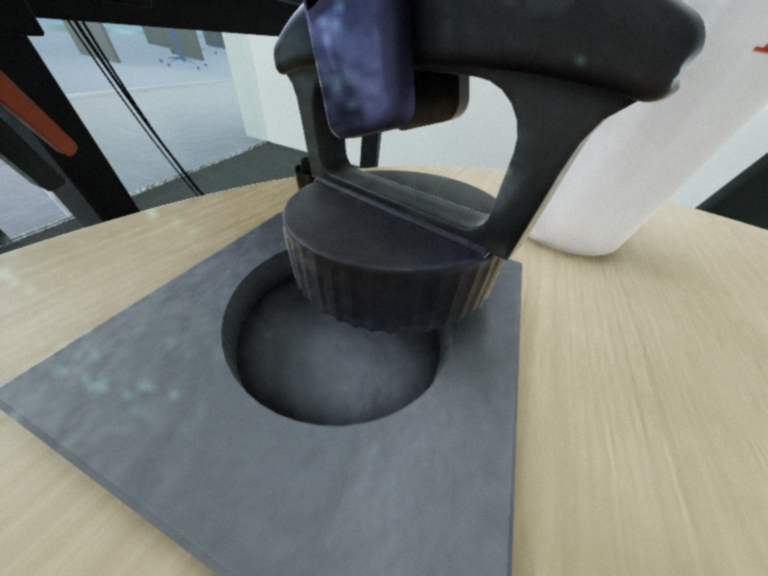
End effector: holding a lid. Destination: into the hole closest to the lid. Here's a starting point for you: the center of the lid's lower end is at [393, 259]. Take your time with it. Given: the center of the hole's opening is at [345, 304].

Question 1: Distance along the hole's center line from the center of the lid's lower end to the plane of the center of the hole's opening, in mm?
7.7 mm
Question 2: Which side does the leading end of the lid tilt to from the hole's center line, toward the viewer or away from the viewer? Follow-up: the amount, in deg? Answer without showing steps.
5° toward
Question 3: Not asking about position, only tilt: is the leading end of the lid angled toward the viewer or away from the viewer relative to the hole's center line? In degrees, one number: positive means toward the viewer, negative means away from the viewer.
5
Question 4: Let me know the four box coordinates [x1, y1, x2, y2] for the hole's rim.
[221, 239, 451, 424]
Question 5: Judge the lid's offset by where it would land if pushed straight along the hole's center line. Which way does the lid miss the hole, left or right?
right
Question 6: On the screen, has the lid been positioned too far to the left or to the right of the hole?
It has been positioned too far to the right.
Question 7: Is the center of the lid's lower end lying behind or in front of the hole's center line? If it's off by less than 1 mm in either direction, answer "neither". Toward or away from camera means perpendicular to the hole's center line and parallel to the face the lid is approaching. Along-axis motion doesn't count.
behind
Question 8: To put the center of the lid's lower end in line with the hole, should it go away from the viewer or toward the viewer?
toward
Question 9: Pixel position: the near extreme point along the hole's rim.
[320, 425]
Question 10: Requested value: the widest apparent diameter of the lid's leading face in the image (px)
196
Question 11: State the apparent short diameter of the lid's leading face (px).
118
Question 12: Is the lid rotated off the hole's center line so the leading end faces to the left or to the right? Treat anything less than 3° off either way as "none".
right
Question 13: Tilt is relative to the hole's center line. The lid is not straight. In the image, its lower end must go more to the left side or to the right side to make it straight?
left
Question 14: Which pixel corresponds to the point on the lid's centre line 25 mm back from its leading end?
[397, 189]
